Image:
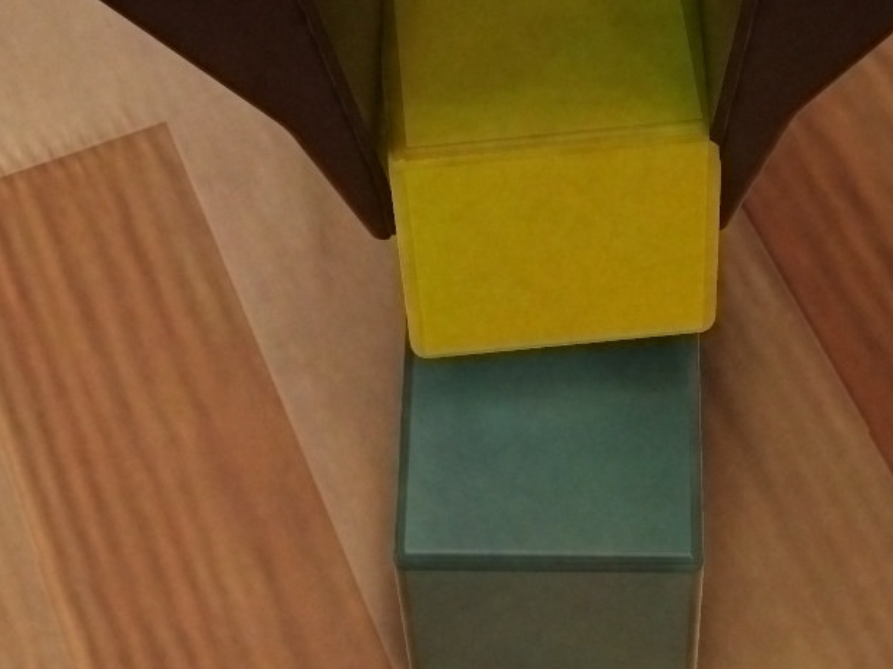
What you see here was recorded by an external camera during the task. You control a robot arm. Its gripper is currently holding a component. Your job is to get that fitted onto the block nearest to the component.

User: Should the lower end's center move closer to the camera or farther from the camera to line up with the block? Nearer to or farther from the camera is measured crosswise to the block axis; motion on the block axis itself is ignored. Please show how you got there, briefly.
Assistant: Lower end at [548, 229], block at [550, 300]
Gap along the axis ≈ 14.8 mm
Pushed straight on, it lands at [552, 313]
Its miss has a component of 12.6 px closer to the camera
Scale that way ≈ 8.1 px/mm
Offset = 12.6 / 8.1 = 1.6 mm
Final answer: farther
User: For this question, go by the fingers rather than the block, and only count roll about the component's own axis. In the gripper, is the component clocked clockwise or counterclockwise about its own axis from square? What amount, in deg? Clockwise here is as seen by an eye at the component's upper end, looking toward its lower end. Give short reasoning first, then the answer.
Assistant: Across its lower end, its midline runs from [402, 243] to [695, 214]
Square in the fingers, that would run from [402, 232] to [696, 225]
So it's rolled about 5° counterclockwise
Final answer: 5° counterclockwise
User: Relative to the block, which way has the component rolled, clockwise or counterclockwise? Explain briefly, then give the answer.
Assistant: Across its lower end, its midline runs from [402, 243] to [695, 214]
Matched to the block, that would run from [402, 230] to [696, 227]
So it's rolled about 6° counterclockwise
Final answer: counterclockwise
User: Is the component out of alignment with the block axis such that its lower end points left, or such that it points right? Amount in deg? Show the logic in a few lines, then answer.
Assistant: Lower end at [548, 229]
20 mm back along its center line: [542, 88]
If it were straight, that would be at [543, 100]
The difference has a component of 0.7 px left
At about 11.03 px/mm, that's 0.7 / 11.03 = 0.1 mm
Its upper end leans asin(0.1 / 20) = 0° that way
Final answer: 0°
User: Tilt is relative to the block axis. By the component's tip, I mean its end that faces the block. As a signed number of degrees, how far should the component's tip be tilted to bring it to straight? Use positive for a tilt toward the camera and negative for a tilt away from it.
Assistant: -4°
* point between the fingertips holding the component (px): [539, 174]
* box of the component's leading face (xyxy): [393, 101, 716, 365]
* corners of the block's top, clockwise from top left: [416, 71], [693, 68], [705, 564], [389, 562]
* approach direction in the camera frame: [0.08, 0.55, 0.83]
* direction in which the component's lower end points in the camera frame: [0.09, 0.60, 0.79]
